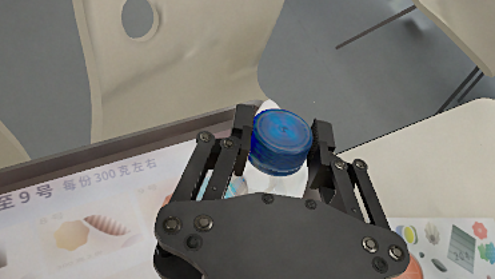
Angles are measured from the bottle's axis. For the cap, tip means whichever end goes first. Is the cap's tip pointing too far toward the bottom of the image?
Yes

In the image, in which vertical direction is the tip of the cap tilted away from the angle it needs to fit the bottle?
Down
